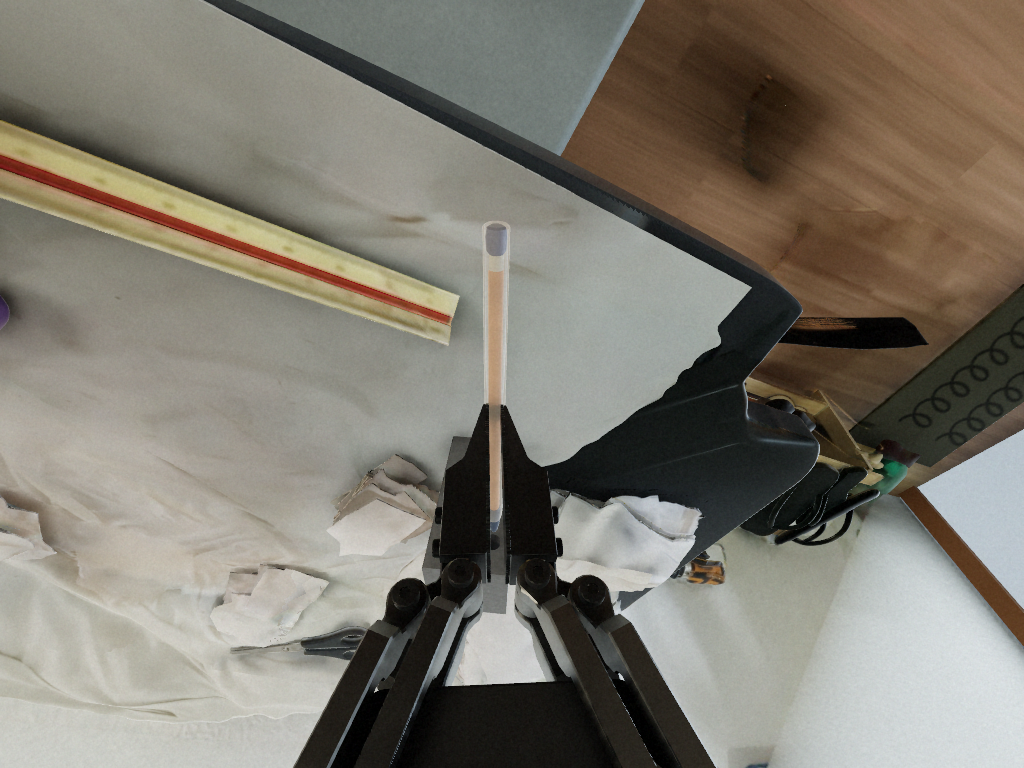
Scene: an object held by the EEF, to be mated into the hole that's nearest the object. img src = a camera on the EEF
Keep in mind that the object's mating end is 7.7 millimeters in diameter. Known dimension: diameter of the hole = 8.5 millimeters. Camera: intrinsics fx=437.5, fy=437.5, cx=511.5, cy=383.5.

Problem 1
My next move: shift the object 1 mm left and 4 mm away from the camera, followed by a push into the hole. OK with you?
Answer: No. Swing the object's rear end 5 deg toward the camera, pivoting on its leading end. Then make that move, and guide it straight in.
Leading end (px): (493, 531)
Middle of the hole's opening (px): (492, 542)
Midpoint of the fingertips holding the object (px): (494, 402)
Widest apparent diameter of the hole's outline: 17 px
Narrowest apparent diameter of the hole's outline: 16 px
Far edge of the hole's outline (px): (492, 534)
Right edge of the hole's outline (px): (500, 542)
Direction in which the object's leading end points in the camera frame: [-0.03, 0.80, 0.60]
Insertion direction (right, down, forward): [-0.04, 0.74, 0.67]
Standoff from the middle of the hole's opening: 17 mm
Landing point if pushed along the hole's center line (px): (493, 548)
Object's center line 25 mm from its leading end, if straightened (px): (494, 501)
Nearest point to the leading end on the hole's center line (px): (492, 524)
